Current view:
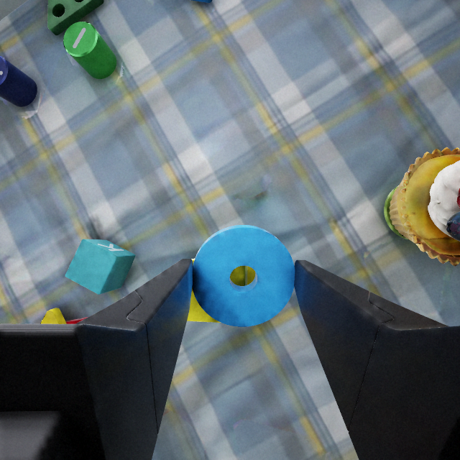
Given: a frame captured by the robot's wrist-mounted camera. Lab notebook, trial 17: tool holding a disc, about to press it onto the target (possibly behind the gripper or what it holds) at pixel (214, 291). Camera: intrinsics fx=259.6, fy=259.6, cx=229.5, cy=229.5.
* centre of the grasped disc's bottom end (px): (242, 273)
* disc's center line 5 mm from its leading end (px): (243, 277)
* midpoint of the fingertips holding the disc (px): (240, 271)
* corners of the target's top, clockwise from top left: (184, 259), (246, 261), (244, 325), (182, 321)
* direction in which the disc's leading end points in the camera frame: [-0.03, -0.18, 0.98]
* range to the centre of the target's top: 13.0 cm

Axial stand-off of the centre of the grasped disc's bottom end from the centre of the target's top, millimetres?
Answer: Unclear from nearly end-on: roughly 4 to 18 mm. A look from the side would help.
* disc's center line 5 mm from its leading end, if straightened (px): (241, 274)

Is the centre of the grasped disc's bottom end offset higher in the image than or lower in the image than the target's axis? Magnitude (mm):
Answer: higher, 10.0 mm

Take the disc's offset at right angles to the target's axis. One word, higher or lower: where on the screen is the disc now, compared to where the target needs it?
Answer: higher

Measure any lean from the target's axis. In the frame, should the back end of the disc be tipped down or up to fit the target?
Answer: up

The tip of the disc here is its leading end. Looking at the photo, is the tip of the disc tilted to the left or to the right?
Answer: To the left.

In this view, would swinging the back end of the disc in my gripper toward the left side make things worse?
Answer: No
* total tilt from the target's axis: 16°
